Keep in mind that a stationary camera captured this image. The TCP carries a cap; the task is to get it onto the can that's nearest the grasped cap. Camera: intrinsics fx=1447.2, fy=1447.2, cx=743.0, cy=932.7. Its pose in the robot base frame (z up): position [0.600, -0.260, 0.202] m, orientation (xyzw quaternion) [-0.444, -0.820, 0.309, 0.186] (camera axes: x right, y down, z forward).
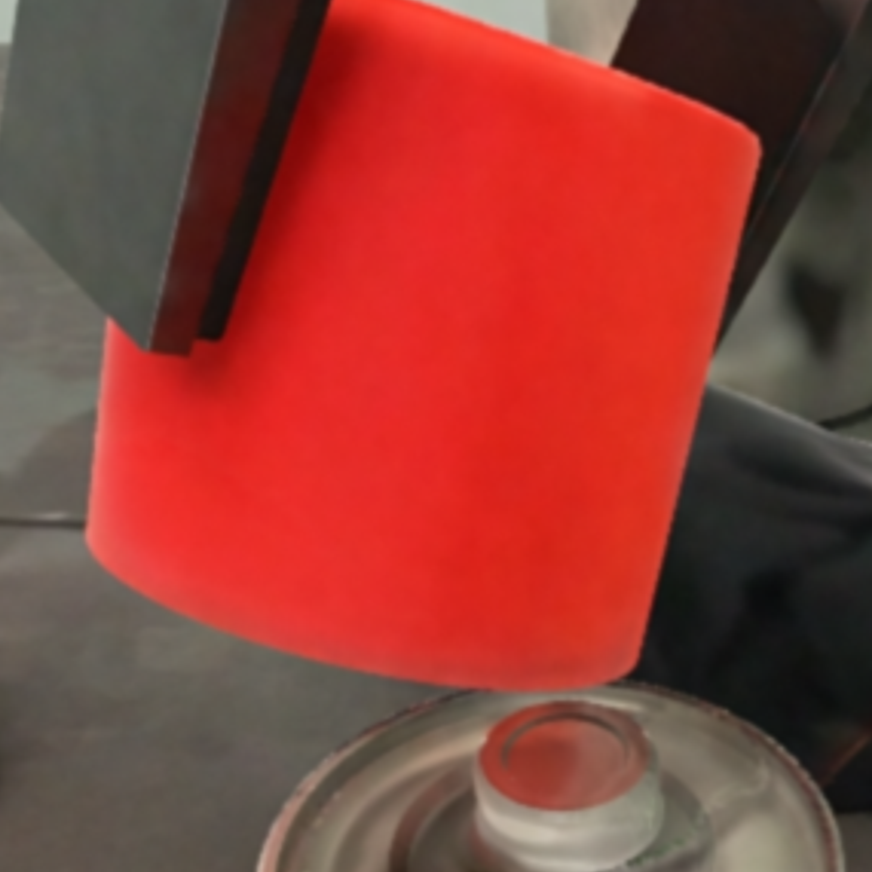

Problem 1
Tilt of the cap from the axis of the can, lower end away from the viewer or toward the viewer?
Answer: toward
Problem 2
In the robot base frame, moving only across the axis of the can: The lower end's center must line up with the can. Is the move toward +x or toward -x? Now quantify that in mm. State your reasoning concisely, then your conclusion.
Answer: Move to the right ≈ 18.0 mm, along [-0.70, 0.72, 0.00]
Move away from the viewer ≈ -2.5 mm, along [-0.72, -0.70, 0.00]
x: 18.0 × -0.7 + -2.5 × -0.72 = -10.8 mm
Answer: -x, 10.8 mm
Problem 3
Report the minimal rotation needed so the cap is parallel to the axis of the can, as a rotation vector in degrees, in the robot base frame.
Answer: [1, 26, 0]
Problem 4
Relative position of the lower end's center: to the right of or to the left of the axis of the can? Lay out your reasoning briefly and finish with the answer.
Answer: Lower end at [378, 586], can at [565, 753]
Gap along the axis ≈ 23.4 mm
Pushed straight on, it lands at [409, 755]
Its miss has a component of 154.7 px to the left
Scale that way ≈ 8.6 px/mm
Offset = 154.7 / 8.6 = 18.0 mm
Answer: left
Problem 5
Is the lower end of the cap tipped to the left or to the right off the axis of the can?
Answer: left
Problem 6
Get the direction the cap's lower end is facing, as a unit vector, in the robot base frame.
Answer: [0.44, -0.02, -0.90]
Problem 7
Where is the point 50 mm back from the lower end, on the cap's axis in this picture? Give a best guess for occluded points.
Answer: [472, 55]
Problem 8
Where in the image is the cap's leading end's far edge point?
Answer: [357, 518]
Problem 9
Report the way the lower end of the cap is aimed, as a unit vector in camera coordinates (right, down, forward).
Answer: [-0.28, 0.86, 0.42]
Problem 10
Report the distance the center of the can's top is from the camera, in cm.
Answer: 17.4 cm
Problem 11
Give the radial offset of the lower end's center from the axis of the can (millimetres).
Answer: 18.2 mm
